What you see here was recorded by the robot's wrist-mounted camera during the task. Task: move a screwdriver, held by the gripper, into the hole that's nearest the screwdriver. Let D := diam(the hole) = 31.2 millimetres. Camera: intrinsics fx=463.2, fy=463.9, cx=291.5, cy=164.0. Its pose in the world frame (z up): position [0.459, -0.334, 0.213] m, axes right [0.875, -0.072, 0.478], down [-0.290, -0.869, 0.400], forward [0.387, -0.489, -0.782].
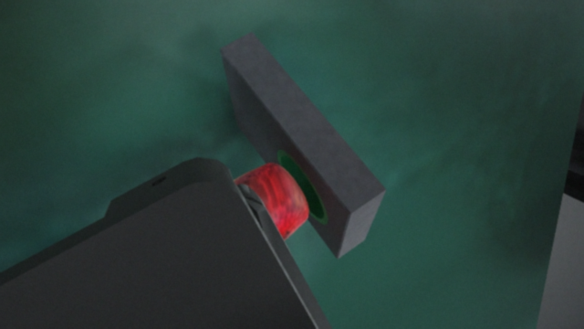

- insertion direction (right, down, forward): [0.82, -0.52, 0.24]
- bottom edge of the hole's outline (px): (322, 219)
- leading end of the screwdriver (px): (291, 188)
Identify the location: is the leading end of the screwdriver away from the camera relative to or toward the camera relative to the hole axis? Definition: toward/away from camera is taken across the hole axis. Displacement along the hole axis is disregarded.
toward
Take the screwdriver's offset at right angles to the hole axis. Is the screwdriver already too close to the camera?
Yes
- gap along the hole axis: 7.4 mm
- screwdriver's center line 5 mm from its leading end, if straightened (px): (280, 195)
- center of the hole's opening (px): (301, 187)
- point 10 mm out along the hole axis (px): (282, 200)
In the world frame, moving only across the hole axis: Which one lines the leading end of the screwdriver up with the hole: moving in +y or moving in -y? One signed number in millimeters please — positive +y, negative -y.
-10.3
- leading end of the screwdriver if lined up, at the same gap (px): (287, 196)
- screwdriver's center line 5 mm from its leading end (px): (280, 195)
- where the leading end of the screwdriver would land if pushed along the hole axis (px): (306, 178)
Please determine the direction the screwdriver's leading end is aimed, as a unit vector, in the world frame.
[0.97, 0.24, -0.08]
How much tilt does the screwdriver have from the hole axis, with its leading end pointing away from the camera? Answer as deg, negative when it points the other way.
4.9
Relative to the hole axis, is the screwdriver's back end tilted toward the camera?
yes
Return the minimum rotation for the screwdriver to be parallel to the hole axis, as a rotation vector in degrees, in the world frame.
[1, -4, 2]
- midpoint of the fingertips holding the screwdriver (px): (188, 247)
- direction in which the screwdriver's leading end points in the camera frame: [0.79, -0.52, 0.32]
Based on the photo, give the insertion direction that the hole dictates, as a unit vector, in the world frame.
[0.96, 0.27, 0.00]
